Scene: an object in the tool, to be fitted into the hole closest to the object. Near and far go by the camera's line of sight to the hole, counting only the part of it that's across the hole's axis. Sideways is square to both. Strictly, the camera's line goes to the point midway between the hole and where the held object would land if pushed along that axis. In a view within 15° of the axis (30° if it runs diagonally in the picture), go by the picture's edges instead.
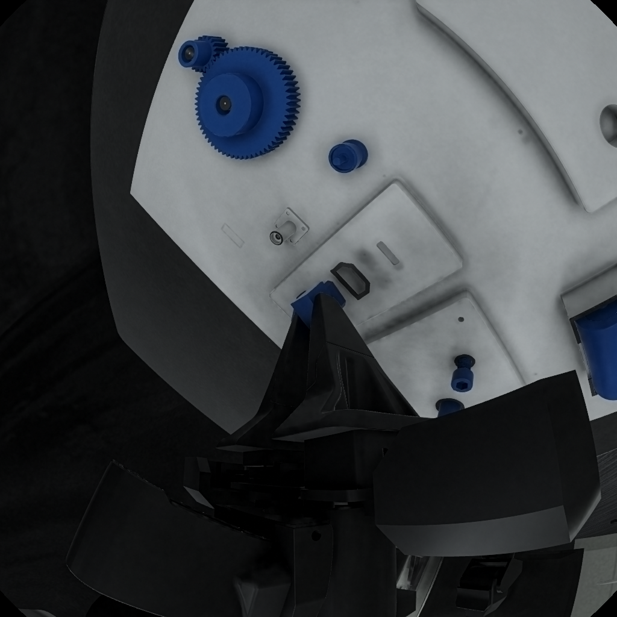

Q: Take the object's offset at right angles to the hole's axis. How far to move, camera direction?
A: 9 mm toward the camera.
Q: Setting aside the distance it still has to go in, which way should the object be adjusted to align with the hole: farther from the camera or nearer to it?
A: Nearer
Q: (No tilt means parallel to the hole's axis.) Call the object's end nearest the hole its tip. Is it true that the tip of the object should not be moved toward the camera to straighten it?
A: No
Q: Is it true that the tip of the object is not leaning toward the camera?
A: Yes
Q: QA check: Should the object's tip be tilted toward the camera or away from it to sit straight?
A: The tip should be tilted 8° toward the camera.
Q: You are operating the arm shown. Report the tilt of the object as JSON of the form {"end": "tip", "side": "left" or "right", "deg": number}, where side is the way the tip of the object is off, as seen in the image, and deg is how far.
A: {"end": "tip", "side": "right", "deg": 6}
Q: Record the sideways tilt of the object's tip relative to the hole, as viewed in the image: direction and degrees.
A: Right, 6°
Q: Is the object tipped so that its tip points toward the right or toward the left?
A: Its tip points toward the right.
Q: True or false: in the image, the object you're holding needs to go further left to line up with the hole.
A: False
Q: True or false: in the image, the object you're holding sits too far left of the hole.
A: True
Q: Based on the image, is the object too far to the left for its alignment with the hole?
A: Yes
